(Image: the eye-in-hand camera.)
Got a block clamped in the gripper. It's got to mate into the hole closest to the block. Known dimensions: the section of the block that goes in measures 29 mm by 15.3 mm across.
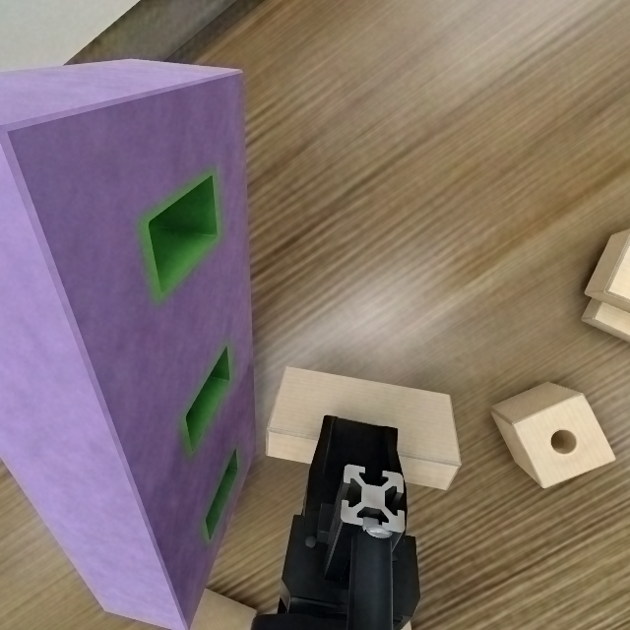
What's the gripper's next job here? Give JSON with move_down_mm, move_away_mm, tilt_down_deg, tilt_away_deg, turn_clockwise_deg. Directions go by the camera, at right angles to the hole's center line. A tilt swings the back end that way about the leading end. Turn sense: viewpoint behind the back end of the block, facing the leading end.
{"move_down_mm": 0.1, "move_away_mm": -19.1, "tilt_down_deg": 1, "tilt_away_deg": -4, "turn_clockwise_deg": 0}
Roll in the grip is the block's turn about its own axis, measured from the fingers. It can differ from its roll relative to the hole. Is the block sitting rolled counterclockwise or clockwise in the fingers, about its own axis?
Clockwise
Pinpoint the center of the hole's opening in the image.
[210, 396]
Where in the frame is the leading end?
[275, 408]
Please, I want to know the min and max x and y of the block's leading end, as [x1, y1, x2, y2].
[264, 364, 284, 457]
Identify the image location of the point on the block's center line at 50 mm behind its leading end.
[417, 434]
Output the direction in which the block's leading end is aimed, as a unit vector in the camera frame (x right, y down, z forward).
[-0.98, -0.17, 0.05]
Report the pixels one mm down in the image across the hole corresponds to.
3.3
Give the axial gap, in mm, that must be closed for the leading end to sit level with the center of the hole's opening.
17.4 mm
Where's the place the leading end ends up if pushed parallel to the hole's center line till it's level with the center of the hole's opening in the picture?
[228, 399]
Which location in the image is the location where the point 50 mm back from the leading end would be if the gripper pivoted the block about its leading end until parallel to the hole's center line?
[419, 437]
